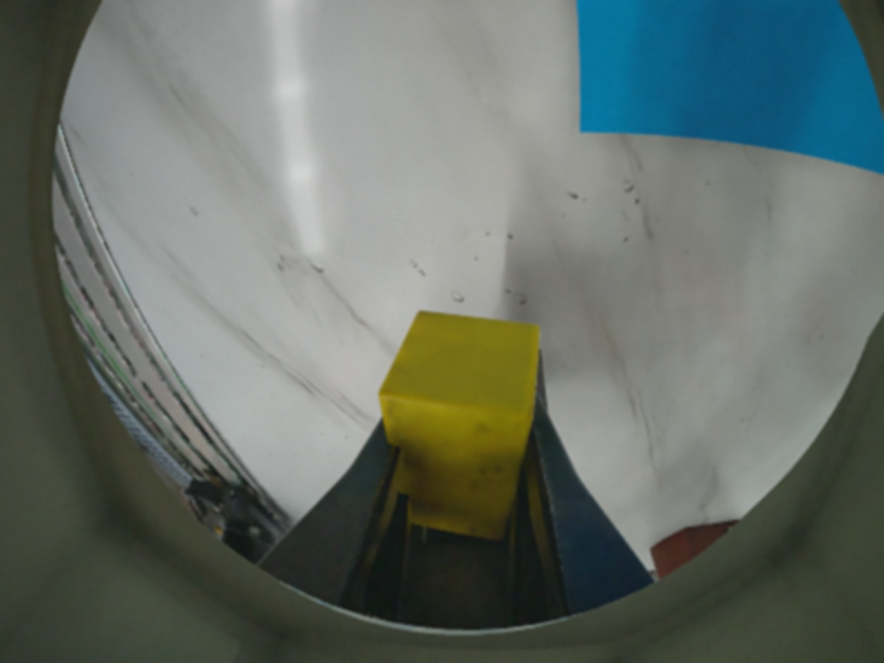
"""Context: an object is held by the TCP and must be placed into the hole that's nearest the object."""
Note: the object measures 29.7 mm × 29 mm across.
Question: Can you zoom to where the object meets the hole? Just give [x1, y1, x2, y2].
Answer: [320, 290, 650, 620]
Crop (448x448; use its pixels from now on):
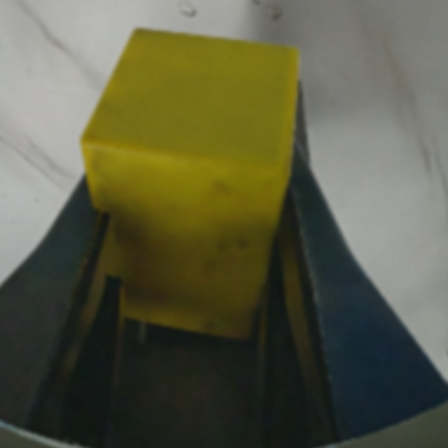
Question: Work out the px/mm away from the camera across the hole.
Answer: 3.8
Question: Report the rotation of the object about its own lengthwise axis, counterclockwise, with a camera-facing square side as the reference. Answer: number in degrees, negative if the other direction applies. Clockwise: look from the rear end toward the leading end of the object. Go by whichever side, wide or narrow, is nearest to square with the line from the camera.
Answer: -10
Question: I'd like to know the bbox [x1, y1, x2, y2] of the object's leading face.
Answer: [114, 215, 265, 341]
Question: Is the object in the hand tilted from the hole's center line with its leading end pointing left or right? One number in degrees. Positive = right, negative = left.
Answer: 1
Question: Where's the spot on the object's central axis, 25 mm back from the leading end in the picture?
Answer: (196, 213)
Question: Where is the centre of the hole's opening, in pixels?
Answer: (211, 285)
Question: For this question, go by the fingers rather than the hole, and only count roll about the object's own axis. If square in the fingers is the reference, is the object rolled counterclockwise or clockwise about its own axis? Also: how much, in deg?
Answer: 9 degrees clockwise
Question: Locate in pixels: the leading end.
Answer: (194, 275)
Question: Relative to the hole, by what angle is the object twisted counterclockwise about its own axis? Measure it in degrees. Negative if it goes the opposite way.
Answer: -9
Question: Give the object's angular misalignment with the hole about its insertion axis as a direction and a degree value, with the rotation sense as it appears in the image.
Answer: clockwise 9 deg
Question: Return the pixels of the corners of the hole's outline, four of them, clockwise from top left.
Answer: (150, 225), (276, 229), (280, 348), (138, 343)
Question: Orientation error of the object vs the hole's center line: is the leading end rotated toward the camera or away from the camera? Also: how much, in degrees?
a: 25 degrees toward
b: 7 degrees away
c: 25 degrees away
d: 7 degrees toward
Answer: d
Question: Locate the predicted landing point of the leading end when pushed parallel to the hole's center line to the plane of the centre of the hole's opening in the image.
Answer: (193, 285)
